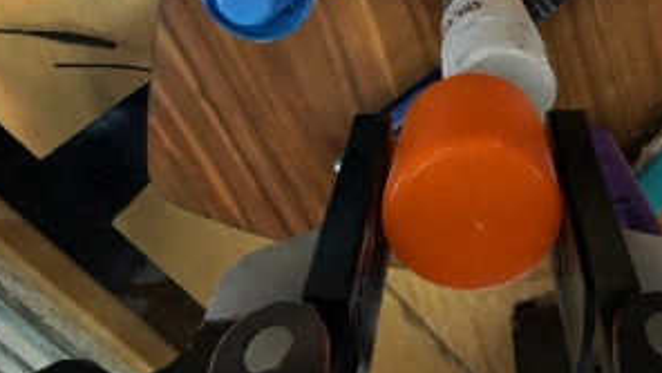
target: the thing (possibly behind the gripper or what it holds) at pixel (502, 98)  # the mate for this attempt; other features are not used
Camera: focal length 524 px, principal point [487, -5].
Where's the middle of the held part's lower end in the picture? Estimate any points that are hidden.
[472, 137]
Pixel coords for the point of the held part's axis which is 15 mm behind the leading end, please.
[475, 181]
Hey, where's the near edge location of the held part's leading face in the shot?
[460, 72]
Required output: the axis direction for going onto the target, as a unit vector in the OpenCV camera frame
[-0.09, -0.26, 0.96]
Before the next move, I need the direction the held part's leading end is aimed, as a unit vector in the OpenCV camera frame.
[-0.05, -0.23, 0.97]
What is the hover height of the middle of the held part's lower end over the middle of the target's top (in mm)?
12
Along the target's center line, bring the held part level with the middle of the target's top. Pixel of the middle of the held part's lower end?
[469, 109]
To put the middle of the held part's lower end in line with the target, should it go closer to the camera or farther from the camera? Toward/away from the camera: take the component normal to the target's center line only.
closer
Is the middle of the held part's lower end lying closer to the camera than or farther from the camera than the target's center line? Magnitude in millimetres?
1 mm farther
